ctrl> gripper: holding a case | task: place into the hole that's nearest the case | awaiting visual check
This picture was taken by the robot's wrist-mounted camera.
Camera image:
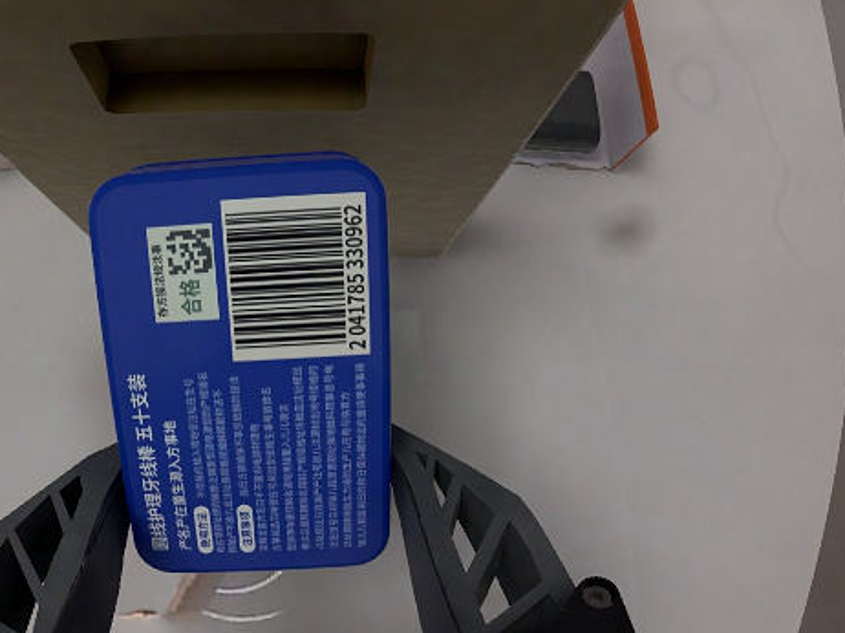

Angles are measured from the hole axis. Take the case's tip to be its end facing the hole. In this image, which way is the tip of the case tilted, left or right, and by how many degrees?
Left, 6 degrees
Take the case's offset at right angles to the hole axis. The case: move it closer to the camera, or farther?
Closer
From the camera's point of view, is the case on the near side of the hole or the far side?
The far side.
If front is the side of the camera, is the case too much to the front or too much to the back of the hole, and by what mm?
Too much to the back, 6.9 mm.
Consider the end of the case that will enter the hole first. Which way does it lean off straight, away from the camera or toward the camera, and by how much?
Toward the camera, 24°
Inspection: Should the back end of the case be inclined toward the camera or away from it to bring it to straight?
The back end should be inclined 24° toward the camera.
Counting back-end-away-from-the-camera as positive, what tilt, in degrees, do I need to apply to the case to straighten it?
-24 degrees
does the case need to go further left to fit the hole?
yes
